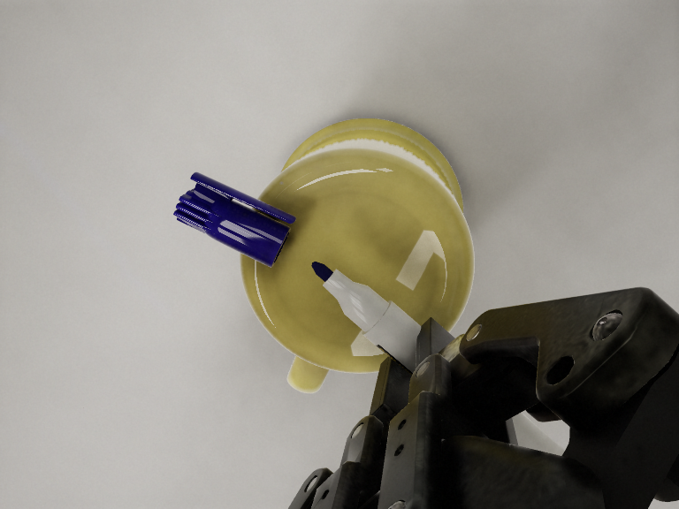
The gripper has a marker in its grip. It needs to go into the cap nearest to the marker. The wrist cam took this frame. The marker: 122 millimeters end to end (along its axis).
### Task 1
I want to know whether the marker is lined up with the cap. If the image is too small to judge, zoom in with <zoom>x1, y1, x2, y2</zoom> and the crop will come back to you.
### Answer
<zoom>240, 160, 420, 340</zoom>
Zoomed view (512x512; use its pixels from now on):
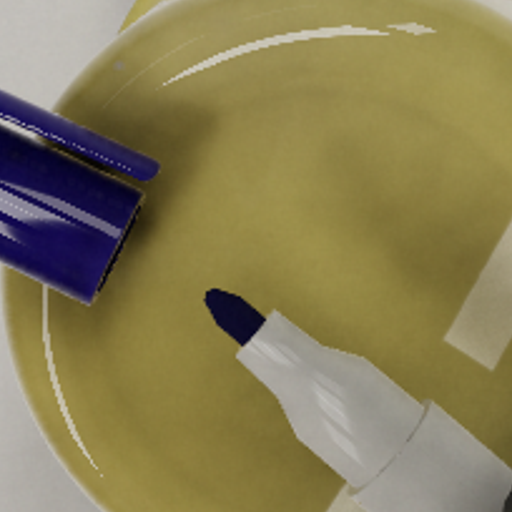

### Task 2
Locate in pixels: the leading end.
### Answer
(206, 291)

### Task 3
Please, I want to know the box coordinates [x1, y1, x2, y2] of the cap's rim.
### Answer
[95, 201, 141, 297]

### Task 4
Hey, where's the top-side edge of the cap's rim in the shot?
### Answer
(141, 201)

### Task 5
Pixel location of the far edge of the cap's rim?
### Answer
(120, 250)

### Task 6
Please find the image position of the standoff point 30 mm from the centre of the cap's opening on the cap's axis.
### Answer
(336, 354)

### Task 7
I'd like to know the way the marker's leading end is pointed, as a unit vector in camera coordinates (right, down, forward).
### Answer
[-0.76, -0.65, -0.06]

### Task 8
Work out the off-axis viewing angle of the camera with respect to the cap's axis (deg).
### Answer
87°

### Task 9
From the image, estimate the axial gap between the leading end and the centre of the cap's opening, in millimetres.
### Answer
12 mm

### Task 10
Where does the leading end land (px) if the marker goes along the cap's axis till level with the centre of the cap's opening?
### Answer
(115, 247)

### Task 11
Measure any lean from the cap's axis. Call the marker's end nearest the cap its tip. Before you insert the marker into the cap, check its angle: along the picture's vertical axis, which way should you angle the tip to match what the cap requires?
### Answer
Down

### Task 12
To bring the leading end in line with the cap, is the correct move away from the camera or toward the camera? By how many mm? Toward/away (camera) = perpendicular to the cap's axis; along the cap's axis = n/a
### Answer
Unclear from this view: somewhere between 13 mm toward and 15 mm away. A closer look or another angle would help.
